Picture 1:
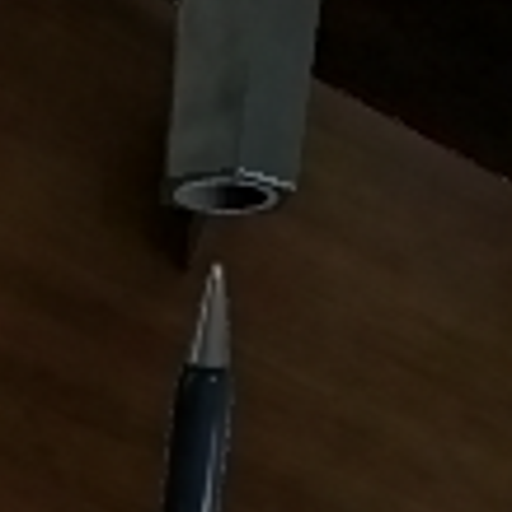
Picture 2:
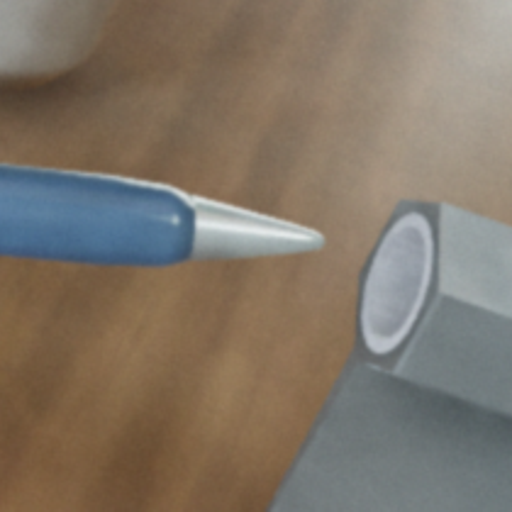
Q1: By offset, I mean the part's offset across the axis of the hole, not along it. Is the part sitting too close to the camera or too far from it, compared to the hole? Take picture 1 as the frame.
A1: Too close
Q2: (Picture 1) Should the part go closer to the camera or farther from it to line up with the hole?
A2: Farther
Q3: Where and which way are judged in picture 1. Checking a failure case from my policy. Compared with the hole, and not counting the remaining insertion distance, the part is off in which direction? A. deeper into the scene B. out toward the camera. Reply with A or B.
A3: B
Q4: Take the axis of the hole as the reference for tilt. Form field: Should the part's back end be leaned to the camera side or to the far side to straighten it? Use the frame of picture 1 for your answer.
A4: The back end should be leaned 14° to the camera side.
